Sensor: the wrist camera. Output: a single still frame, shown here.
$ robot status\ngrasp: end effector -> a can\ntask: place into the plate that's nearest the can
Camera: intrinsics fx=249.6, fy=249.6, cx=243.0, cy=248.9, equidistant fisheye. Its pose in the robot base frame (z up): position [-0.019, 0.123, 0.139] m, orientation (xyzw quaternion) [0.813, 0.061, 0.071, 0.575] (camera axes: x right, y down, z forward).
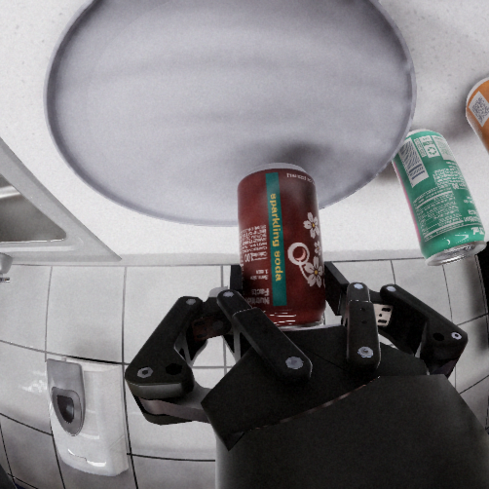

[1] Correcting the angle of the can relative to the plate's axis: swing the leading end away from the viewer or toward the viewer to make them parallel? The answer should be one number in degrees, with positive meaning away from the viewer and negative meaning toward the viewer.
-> 10

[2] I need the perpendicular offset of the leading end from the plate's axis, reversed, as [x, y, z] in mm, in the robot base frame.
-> [-34.5, 12.3, 0.0]
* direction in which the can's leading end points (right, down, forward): [-0.03, -0.99, 0.16]

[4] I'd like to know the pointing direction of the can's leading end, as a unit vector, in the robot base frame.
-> [-0.02, 0.18, -0.98]

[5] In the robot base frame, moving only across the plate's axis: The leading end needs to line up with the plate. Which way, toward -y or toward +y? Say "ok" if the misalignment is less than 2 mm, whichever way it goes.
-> +y
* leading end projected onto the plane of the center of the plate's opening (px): (273, 163)

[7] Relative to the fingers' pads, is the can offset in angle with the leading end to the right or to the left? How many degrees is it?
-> 0°
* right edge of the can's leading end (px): (306, 176)
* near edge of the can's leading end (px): (276, 161)
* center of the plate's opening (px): (231, 149)

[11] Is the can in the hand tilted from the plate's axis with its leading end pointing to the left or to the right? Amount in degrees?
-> right, 2°

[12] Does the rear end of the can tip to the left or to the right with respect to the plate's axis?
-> left
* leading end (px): (275, 177)
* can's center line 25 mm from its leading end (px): (277, 208)
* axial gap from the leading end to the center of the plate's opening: 12.7 mm

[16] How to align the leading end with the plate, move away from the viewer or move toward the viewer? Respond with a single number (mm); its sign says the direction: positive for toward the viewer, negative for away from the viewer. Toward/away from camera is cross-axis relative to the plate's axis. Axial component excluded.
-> 21.0

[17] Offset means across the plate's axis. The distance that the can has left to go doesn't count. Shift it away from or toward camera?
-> Toward

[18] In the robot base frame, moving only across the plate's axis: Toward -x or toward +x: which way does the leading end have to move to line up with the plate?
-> -x
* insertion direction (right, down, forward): [-0.05, -0.94, 0.33]
